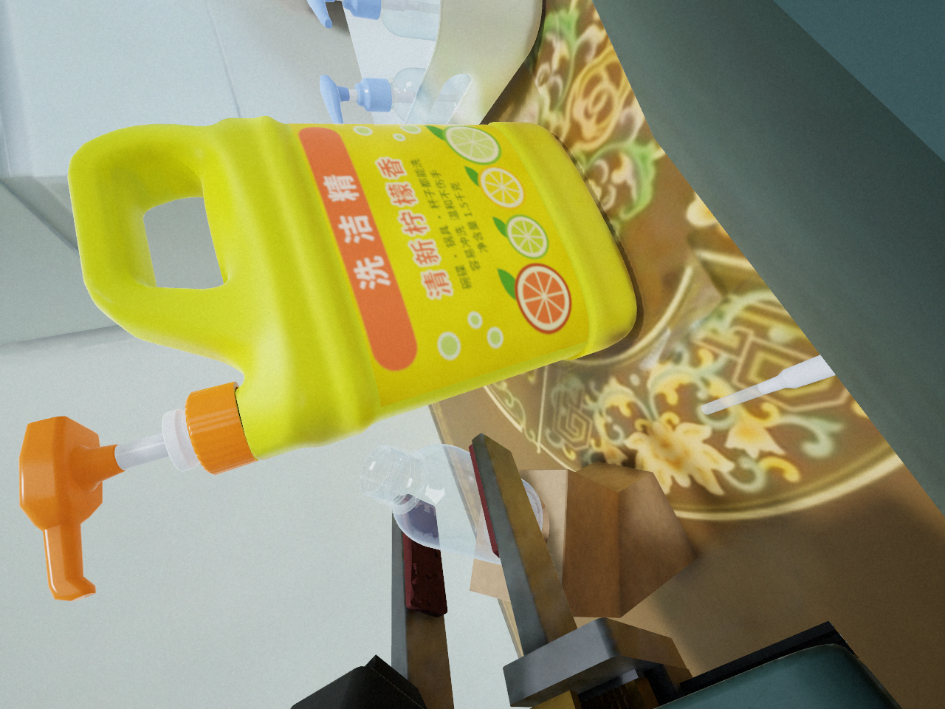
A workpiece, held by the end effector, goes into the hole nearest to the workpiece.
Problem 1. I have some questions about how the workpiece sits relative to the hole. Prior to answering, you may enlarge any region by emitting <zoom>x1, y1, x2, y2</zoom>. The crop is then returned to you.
<zoom>270, 280, 680, 690</zoom>
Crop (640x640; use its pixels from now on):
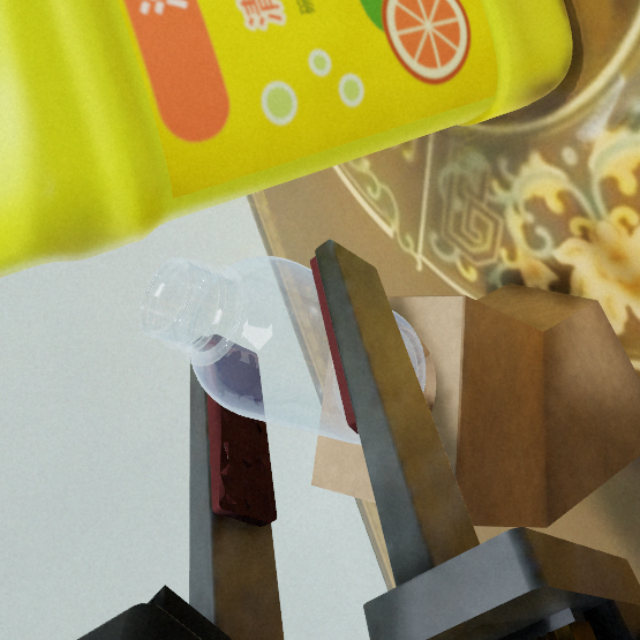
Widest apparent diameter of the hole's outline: 123 px
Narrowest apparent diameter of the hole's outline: 91 px

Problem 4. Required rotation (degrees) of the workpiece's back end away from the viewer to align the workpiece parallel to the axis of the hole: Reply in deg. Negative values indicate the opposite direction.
1.0

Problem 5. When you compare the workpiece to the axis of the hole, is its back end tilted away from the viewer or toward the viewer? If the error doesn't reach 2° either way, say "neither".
neither
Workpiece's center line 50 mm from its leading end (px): (246, 326)
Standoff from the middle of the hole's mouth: 26.2 mm
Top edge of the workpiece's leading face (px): (389, 314)
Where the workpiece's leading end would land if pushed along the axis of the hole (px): (429, 389)
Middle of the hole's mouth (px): (387, 383)
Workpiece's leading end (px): (376, 375)

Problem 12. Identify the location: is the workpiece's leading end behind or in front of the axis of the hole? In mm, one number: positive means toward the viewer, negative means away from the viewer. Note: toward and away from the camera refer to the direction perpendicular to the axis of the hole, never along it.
15.6

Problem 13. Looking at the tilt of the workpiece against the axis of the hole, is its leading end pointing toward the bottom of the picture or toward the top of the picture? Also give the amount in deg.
Down, 3.1°

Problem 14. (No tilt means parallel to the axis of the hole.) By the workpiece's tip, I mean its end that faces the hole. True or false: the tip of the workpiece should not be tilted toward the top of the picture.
False
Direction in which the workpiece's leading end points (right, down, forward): [0.65, 0.48, 0.59]
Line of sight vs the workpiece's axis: 37.6°
